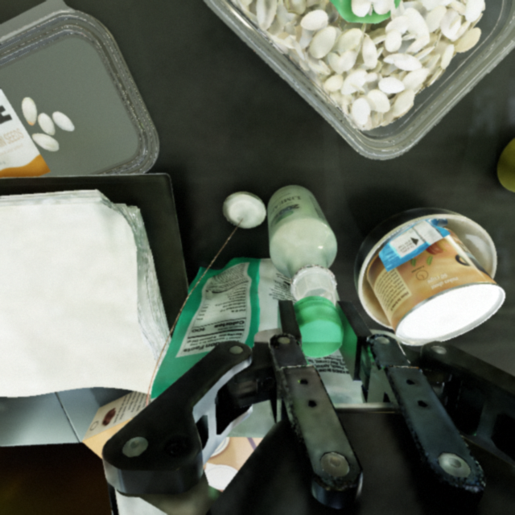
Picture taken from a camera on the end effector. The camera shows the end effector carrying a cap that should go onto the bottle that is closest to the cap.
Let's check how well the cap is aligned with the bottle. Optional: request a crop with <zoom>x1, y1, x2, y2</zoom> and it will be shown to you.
<zoom>250, 270, 350, 370</zoom>
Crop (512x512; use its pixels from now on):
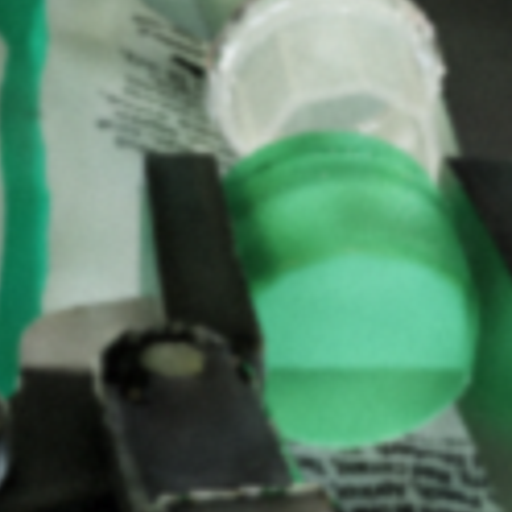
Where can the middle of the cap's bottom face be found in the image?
(320, 231)
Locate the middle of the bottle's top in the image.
(345, 164)
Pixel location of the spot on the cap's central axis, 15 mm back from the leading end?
(345, 330)
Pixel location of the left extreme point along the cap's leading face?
(200, 258)
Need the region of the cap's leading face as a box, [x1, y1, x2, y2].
[198, 129, 444, 326]
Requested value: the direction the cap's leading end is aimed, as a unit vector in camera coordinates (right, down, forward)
[-0.01, -0.47, 0.88]
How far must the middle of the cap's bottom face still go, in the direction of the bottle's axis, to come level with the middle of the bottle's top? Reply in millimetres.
7.0 mm
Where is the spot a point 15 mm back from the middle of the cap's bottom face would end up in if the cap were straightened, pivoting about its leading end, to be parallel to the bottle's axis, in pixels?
(343, 327)
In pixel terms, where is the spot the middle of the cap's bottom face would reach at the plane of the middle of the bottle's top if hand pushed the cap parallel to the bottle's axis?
(311, 191)
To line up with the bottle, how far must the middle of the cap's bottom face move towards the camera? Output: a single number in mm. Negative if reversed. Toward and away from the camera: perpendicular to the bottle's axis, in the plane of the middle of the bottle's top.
+2.3
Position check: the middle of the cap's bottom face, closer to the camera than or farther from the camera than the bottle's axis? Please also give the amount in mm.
farther, 2.3 mm
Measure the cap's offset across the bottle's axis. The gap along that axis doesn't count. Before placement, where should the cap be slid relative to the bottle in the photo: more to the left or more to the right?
It should be slid more to the right.
